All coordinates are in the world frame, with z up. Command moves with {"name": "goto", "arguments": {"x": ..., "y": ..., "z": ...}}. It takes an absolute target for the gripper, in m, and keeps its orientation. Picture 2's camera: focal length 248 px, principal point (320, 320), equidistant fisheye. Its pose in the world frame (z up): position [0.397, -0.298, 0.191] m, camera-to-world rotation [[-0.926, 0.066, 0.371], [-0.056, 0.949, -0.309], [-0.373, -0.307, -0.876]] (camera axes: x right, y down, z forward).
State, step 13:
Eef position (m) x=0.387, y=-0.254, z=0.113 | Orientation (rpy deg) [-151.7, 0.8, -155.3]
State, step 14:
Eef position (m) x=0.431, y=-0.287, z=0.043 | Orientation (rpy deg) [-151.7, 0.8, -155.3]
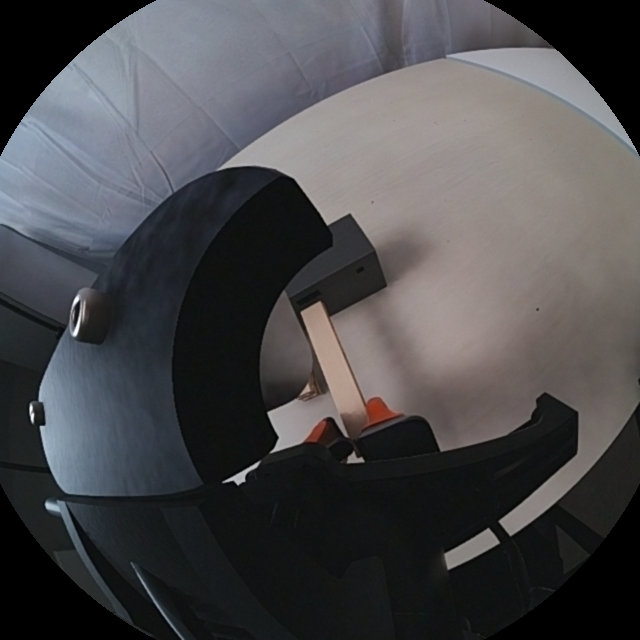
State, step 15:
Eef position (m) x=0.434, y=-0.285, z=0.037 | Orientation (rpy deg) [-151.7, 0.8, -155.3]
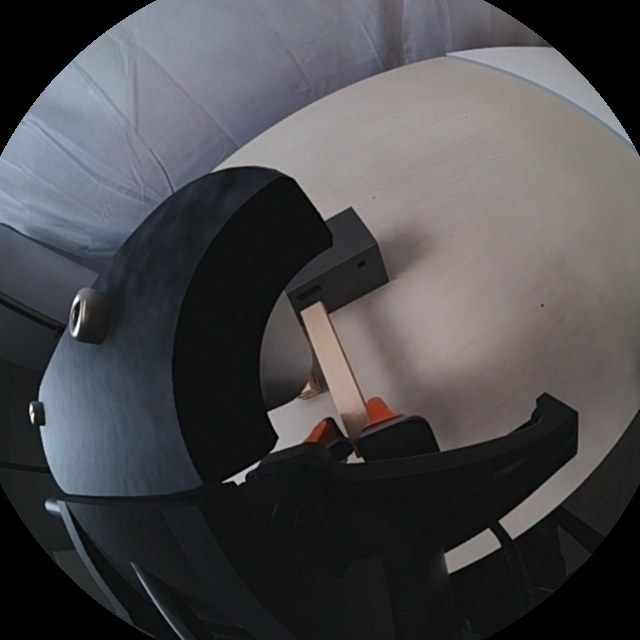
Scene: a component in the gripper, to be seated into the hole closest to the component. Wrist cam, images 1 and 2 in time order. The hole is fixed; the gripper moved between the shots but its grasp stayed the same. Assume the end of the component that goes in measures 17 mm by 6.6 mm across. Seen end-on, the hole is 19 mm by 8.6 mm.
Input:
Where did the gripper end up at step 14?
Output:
x=0.431, y=-0.287, z=0.043
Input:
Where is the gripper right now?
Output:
x=0.434, y=-0.285, z=0.037
